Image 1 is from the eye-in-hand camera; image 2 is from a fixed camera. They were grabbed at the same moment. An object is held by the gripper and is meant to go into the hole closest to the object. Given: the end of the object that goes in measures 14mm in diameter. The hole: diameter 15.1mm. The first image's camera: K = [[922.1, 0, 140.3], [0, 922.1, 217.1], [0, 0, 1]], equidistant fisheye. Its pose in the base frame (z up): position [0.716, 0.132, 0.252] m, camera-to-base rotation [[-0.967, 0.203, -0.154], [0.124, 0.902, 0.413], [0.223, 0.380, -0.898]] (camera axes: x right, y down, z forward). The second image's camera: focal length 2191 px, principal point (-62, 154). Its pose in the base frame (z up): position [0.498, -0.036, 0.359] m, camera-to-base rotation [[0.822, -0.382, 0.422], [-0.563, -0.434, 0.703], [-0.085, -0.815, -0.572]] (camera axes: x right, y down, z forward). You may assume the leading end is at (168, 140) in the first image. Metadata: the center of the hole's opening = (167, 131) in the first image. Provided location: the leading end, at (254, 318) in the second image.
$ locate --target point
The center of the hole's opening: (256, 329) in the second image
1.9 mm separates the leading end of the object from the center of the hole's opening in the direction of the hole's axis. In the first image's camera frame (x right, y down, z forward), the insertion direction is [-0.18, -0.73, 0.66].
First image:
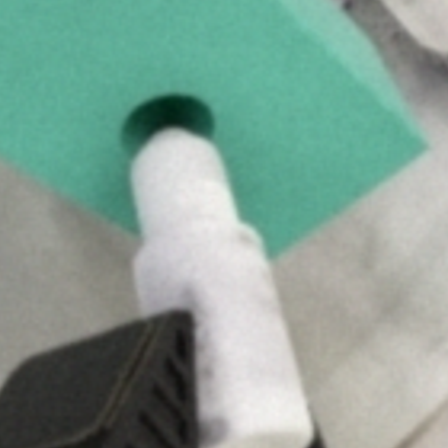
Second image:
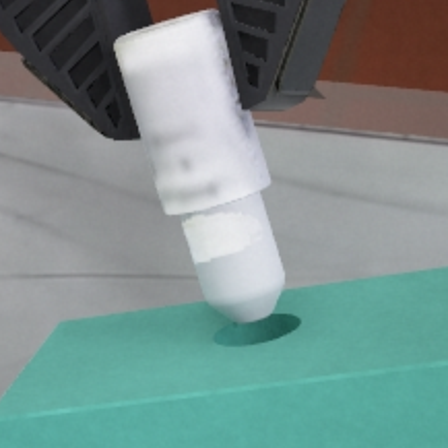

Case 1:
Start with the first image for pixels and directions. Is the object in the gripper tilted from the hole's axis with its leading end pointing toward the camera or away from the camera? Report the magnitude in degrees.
toward, 7 degrees
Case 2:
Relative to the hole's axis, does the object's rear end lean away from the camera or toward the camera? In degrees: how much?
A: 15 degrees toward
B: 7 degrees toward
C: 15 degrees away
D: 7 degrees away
D
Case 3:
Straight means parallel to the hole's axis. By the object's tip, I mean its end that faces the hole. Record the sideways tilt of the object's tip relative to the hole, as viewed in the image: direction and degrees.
Right, 2°
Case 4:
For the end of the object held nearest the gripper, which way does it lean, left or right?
left
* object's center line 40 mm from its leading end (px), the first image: (225, 373)
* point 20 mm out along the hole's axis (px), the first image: (195, 225)
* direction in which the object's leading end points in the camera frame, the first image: [-0.17, -0.81, 0.55]
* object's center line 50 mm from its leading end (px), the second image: (168, 35)
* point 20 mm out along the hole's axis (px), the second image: (230, 217)
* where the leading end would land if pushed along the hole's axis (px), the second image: (256, 329)
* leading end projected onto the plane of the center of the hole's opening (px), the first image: (166, 132)
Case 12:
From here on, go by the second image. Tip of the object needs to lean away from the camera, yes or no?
Yes
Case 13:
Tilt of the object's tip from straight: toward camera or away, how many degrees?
Toward, 7°
